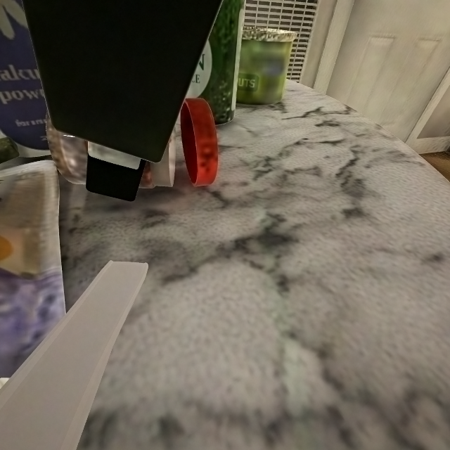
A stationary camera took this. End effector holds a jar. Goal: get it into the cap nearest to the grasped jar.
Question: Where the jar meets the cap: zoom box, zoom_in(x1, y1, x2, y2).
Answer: zoom_in(20, 50, 230, 260)
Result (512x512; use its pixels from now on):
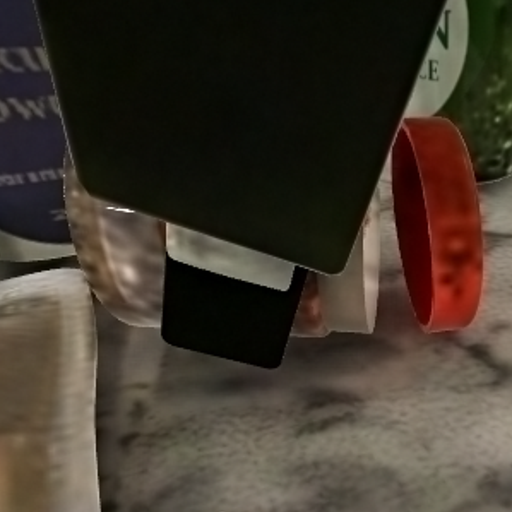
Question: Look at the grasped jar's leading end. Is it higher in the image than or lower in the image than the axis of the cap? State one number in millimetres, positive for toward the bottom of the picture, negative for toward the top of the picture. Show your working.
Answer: Leading end at (373, 239), cap at (411, 232)
Gap along the axis ≈ 8.3 mm
Pushed straight in, it lands at (411, 235)
Its miss has a component of 3.3 px toward the bottom of the picture
Scale that way ≈ 4.86 px/mm
Offset = 3.3 / 4.86 = 0.7 mm
Final answer: 0.7
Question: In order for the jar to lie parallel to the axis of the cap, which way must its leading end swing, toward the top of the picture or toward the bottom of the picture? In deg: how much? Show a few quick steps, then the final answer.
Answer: Leading end at (373, 239)
30 mm back along its center line: (225, 227)
If it were straight, that would be at (222, 252)
The difference has a component of 25.8 px toward the top of the picture
At about 5.28 px/mm, that's 25.8 / 5.28 = 4.9 mm
Its tail end leans asin(4.9 / 30) = 9° that way, so its leading end points toward the bottom of the picture
Final answer: up, 9°
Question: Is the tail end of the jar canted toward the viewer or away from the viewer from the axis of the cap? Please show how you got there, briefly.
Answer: If it were straight, the jar would be seen about 84° from end-on
It's seen about 95° from end-on
Its tail end leans 95 - 84 = 11° away from the viewer, so its leading end points toward the viewer
Final answer: away
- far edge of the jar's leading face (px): (379, 240)
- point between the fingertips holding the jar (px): (246, 280)
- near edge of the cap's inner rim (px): (429, 230)
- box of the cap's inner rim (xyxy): [392, 126, 432, 325]
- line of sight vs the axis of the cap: 81°
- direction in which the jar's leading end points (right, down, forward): [0.99, 0.03, 0.14]
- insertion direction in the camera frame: [0.95, -0.18, 0.26]
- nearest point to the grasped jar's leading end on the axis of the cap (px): (372, 235)
